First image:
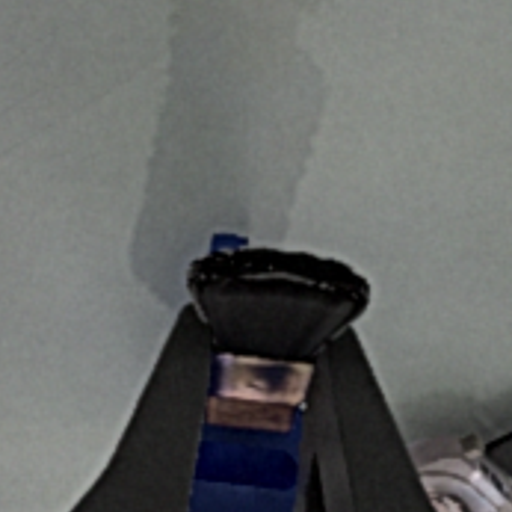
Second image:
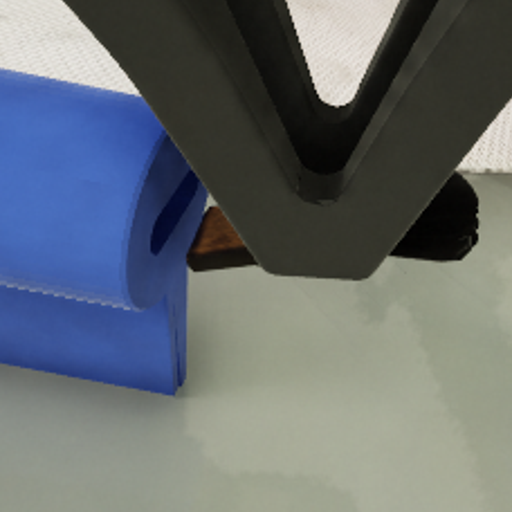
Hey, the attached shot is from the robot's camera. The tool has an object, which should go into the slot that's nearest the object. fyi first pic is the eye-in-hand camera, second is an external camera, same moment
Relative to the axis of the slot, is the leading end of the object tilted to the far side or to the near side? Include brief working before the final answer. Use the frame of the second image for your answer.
If it were straight, the object would be seen about 75° from end-on
It's seen about 68° from end-on
Its rear end leans 75 - 68 = 7° to the near side, so its leading end points to the far side
So: far side
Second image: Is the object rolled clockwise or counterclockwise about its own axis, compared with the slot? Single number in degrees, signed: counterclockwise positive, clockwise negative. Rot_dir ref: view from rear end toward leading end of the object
-3
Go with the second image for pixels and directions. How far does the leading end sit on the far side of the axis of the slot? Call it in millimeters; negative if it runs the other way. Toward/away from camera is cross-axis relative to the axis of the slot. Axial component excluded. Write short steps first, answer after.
The second image: leading end at [198, 238], slot at [177, 205]
The first image: leading end at [247, 419], slot at [237, 464]
Let g be the gap along the axis, d the offset away from the second image's camera, and s the offset downward in the second image
s ≈ 3.8 mm
In the second image it looks 4.0 mm out along the axis: 0.95 g + 0.31 d - 0.01 s = 4.0
In the first image it looks -0.6 mm across the axis (right is positive): -0.86 d + 0.51 s = -0.6
Solving: g = 3.3 mm, d = 3.0 mm
So: +3.0
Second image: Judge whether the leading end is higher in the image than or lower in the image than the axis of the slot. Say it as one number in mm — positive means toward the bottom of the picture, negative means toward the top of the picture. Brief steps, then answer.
Leading end at [198, 238], slot at [177, 205]
Gap along the axis ≈ 3.3 mm
Pushed straight in, it lands at [176, 233]
Its miss has a component of 27.7 px toward the bottom of the picture
Scale that way ≈ 7.25 px/mm
Offset = 27.7 / 7.25 = 3.8 mm
So: +3.8
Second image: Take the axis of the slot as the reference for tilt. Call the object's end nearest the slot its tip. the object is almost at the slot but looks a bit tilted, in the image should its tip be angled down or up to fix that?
its tip should be angled up.
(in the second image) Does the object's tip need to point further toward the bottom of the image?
No
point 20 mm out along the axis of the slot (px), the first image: [273, 359]
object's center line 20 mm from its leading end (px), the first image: [263, 351]
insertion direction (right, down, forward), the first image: [-0.19, 0.75, 0.64]
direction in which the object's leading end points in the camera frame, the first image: [-0.06, 0.53, 0.85]
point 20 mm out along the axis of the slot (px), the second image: [315, 232]
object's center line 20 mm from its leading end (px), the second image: [333, 221]
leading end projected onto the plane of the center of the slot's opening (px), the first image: [242, 435]
